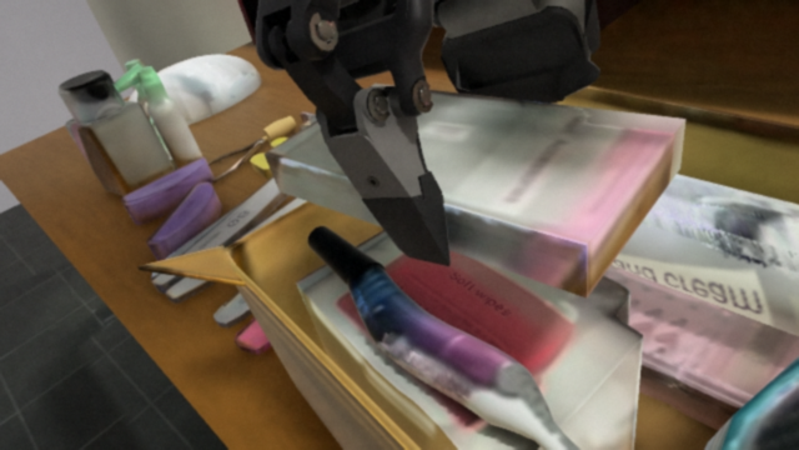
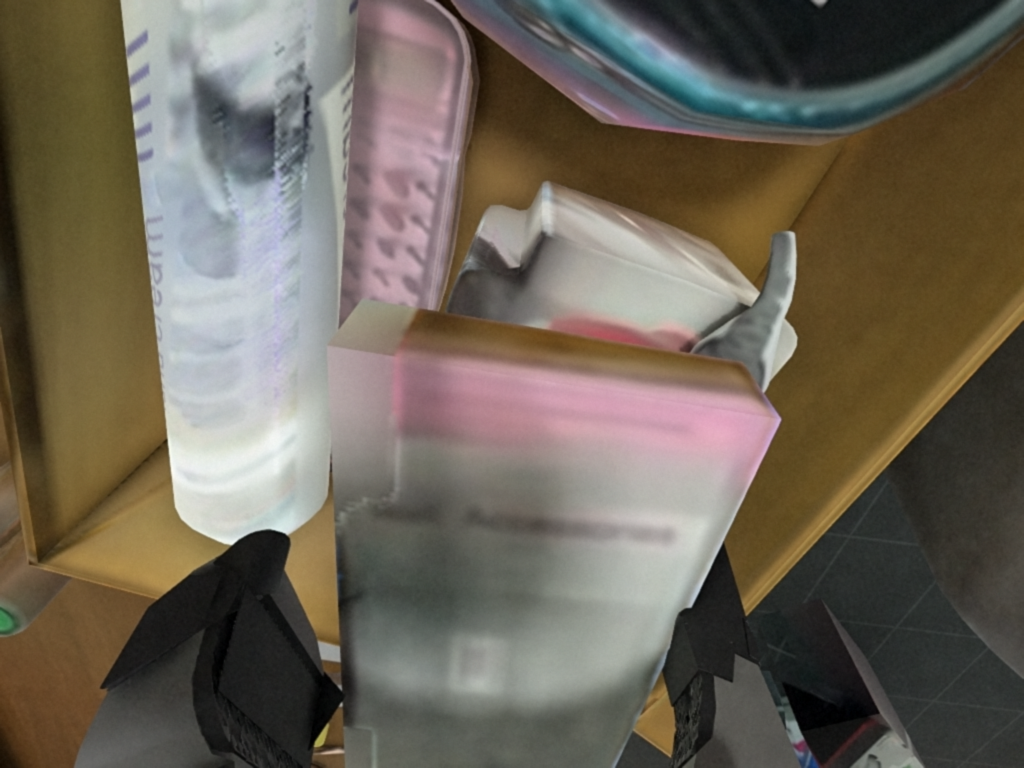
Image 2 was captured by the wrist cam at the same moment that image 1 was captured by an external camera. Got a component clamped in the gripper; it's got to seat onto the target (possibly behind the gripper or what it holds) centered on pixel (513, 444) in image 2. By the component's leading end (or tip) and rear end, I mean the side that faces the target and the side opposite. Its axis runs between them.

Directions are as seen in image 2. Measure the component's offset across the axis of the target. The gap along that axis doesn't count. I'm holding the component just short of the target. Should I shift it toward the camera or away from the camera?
I should shift it toward the camera.
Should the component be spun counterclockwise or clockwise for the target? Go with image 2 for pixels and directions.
Clockwise
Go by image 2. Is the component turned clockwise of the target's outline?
No.
